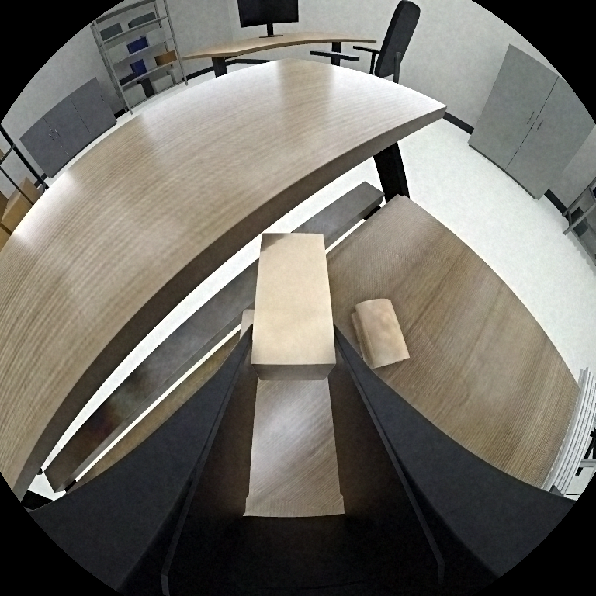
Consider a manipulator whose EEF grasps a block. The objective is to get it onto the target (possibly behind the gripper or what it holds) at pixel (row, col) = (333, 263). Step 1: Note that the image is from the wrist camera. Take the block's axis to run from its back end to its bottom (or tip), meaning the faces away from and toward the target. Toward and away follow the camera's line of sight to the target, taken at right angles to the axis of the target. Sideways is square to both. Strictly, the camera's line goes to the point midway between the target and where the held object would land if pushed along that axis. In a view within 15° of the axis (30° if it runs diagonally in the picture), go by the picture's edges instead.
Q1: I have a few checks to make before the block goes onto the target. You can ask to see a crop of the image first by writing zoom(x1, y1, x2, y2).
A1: zoom(200, 200, 420, 420)
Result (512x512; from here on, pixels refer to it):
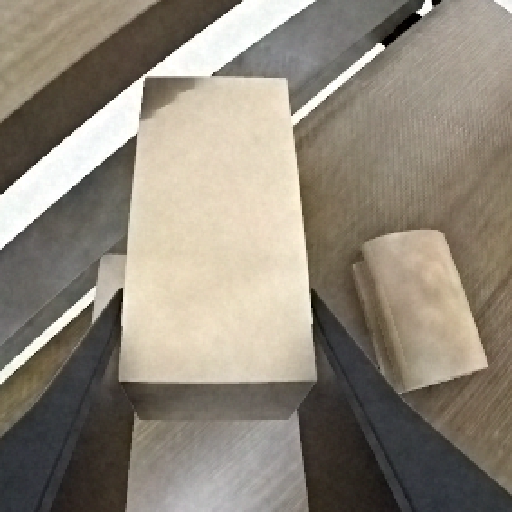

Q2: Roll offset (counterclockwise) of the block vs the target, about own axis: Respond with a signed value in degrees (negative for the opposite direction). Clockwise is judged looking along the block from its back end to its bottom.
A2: 3.2

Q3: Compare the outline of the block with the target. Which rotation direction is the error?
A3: Counterclockwise

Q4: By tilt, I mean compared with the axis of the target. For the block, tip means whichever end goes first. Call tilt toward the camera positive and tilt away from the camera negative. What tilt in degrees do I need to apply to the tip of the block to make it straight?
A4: -6.9°

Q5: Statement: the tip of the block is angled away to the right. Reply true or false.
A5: false

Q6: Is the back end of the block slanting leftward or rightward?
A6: It slants rightward.

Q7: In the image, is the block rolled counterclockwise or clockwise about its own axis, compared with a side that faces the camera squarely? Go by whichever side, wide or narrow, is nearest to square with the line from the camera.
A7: Counterclockwise

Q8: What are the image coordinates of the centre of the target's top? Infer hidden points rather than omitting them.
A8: [146, 311]

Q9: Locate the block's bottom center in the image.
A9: [213, 277]

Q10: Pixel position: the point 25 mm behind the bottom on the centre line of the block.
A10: [215, 214]

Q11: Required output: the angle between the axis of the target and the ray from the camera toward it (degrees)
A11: 16.6°

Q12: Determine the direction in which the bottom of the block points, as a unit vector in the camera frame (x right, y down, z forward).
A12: [-0.04, 0.52, 0.86]

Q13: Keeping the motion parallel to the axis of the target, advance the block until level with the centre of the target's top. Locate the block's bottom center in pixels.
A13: [217, 303]
